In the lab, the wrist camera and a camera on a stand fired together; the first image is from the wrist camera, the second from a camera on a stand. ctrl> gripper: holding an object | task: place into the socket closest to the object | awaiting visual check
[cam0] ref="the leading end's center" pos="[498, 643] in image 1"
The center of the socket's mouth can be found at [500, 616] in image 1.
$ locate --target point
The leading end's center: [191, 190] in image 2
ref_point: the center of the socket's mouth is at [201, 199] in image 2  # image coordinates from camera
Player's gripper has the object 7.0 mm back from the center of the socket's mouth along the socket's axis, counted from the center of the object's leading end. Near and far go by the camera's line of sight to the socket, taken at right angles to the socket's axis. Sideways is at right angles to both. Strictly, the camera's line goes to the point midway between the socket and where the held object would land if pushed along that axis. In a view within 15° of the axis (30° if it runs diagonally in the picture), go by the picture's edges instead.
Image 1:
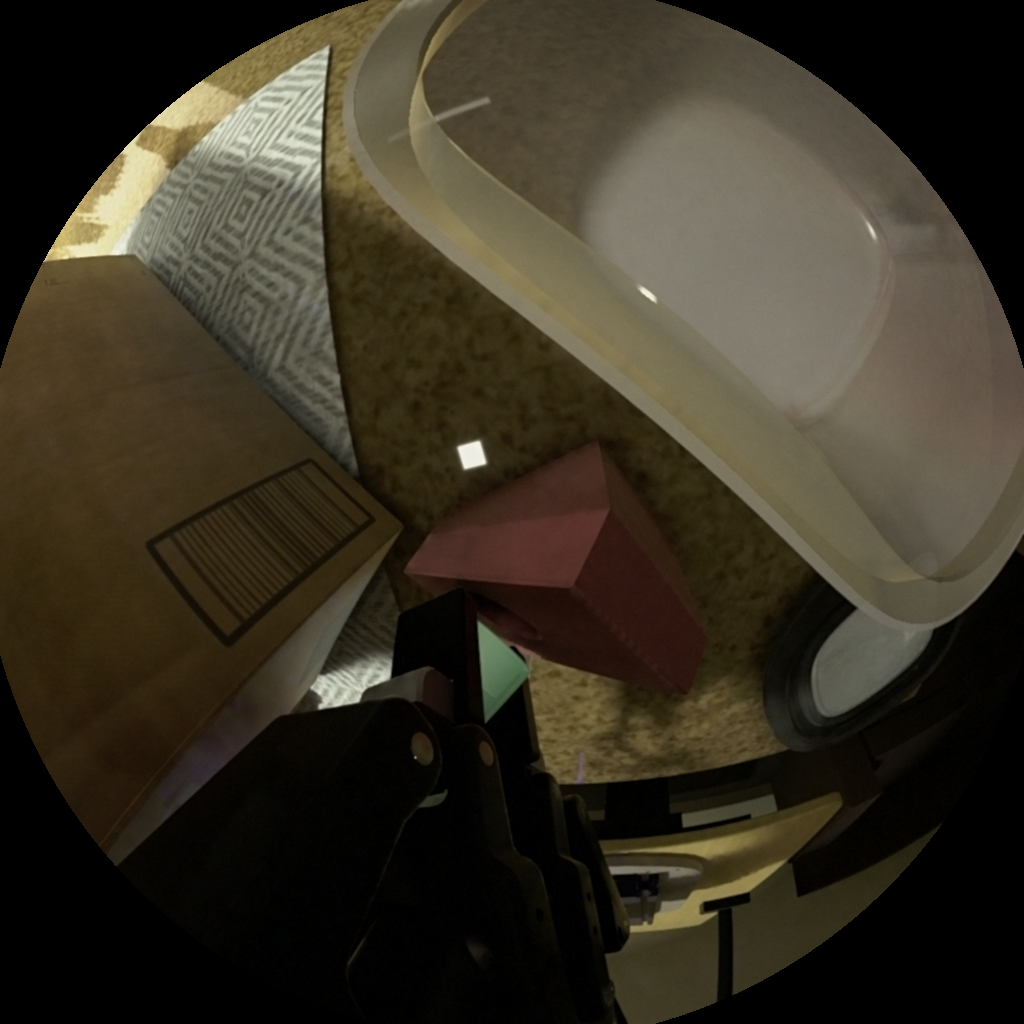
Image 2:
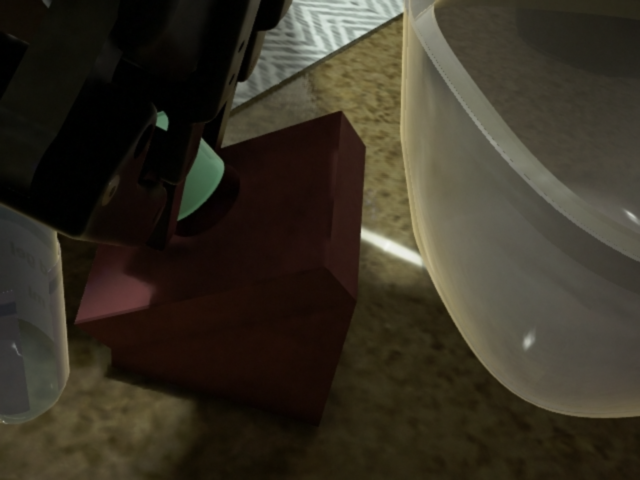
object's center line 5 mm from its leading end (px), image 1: [485, 656]
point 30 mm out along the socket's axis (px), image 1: [444, 707]
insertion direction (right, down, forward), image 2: [0.46, 0.54, 0.70]
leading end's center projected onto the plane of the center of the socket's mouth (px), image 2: [205, 205]
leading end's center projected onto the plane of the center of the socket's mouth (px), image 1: [510, 622]

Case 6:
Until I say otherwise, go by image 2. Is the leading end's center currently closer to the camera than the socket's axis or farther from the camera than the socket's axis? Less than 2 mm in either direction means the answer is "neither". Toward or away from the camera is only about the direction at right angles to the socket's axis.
closer

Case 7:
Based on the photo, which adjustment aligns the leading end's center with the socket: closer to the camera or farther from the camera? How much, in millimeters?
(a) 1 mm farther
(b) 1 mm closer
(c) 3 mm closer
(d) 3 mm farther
d

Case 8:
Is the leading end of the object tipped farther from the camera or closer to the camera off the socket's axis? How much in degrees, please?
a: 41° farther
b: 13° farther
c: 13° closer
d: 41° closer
c

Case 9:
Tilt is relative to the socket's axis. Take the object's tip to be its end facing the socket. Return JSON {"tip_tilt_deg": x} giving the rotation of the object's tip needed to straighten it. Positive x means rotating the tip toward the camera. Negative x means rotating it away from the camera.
{"tip_tilt_deg": -13}
